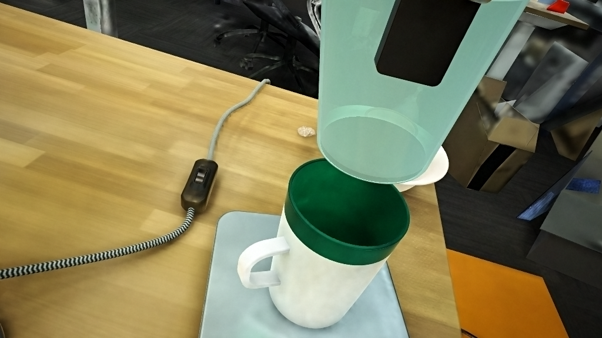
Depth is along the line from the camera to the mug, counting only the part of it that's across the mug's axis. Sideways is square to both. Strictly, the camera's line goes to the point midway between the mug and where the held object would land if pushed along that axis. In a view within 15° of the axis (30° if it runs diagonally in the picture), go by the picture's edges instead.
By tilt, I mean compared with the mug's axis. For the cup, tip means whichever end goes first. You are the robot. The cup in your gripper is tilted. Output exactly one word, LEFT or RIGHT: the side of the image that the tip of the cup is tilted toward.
RIGHT
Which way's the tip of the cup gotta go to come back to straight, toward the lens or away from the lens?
Toward
